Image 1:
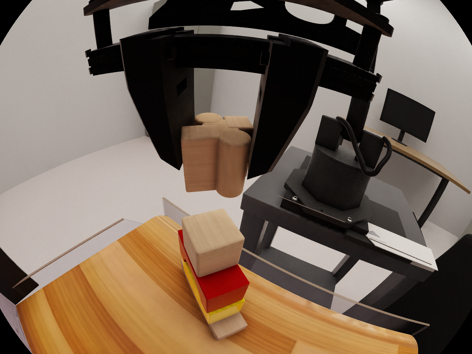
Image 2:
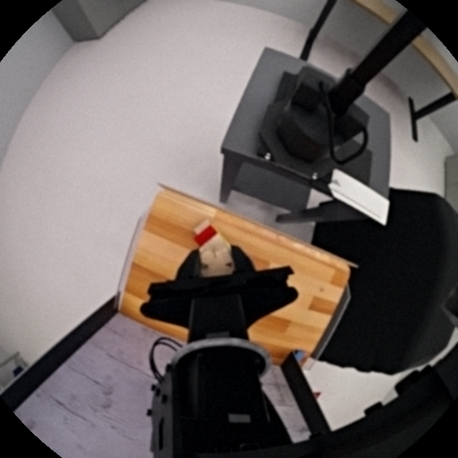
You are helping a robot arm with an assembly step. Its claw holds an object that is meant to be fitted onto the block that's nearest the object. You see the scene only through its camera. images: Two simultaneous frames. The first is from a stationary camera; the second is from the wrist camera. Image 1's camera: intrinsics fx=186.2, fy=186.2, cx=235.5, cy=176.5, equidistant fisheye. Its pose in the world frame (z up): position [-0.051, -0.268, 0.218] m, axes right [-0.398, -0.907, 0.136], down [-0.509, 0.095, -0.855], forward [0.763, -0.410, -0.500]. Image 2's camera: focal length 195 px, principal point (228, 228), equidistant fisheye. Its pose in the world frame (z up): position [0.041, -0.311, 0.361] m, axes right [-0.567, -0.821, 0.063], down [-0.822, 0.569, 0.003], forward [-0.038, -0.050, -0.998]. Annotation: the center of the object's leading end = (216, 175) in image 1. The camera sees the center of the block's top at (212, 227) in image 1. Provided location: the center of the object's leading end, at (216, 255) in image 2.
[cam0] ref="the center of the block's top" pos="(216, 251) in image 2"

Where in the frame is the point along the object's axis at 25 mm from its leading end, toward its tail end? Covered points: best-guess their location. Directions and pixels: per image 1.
(218, 127)
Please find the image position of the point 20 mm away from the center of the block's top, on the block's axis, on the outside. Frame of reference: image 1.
(214, 200)
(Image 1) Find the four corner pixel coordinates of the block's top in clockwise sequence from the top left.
(181, 216), (223, 207), (246, 237), (197, 252)
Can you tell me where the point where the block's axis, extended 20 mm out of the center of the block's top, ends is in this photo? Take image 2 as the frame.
(216, 253)
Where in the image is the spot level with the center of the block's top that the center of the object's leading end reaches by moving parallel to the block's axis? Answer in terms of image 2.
(216, 251)
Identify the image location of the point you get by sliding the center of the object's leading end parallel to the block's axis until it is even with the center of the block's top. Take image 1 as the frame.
(212, 226)
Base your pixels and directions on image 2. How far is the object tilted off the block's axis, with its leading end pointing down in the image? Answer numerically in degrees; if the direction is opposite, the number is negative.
-10
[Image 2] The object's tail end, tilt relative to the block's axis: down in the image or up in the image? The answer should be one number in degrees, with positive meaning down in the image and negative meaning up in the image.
10
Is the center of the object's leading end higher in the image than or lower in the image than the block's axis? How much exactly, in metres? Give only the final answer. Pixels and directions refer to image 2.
0.000 m
